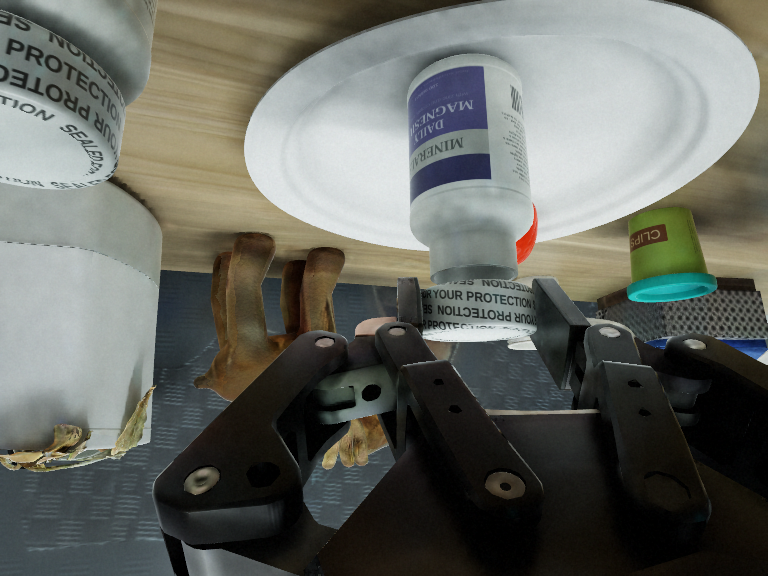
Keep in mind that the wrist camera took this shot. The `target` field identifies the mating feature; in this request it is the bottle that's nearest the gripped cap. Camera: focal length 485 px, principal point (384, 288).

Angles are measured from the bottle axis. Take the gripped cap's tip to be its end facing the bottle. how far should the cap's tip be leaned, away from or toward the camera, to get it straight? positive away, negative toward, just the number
+2°
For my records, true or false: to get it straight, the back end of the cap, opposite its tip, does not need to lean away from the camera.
True
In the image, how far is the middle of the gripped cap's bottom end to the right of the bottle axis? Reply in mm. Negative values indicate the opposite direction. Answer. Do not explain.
0
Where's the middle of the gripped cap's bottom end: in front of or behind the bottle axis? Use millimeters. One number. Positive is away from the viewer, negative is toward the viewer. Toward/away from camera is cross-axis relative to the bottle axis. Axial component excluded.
-9
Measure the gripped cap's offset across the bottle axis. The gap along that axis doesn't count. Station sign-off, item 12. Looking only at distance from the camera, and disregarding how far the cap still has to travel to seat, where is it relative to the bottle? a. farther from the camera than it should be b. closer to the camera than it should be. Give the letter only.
b
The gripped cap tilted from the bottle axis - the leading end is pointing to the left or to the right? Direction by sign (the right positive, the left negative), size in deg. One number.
0
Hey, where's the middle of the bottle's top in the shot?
(473, 277)
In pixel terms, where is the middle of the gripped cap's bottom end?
(474, 291)
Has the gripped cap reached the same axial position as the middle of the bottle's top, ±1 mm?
No
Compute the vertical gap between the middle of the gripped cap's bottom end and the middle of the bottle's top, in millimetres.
8
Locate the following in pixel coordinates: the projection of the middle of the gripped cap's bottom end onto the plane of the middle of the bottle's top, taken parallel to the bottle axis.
(473, 270)
